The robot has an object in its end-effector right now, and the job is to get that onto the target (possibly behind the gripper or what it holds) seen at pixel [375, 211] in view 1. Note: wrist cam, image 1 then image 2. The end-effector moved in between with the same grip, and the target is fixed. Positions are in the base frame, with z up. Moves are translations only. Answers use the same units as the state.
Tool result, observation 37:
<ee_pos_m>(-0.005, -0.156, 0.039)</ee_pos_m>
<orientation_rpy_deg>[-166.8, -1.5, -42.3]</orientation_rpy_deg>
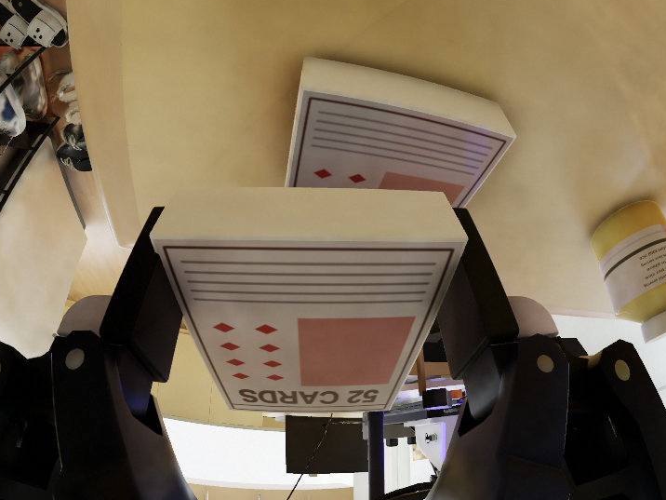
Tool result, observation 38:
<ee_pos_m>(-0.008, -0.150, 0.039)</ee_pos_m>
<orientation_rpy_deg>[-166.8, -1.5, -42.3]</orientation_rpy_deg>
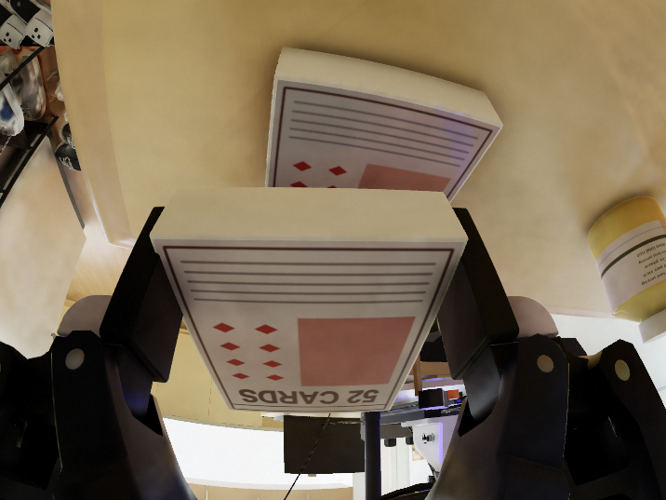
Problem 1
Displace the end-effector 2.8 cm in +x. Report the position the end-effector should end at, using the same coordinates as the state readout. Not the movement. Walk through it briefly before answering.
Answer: Now at (-0.008, -0.150, 0.039)
Move by (0.028, 0.000, 0.000)
x: -0.008 + 0.028 = 0.020
y: -0.150 + 0.000 = -0.150
z: 0.039 + 0.000 = 0.039
Final answer: (0.020, -0.150, 0.039)
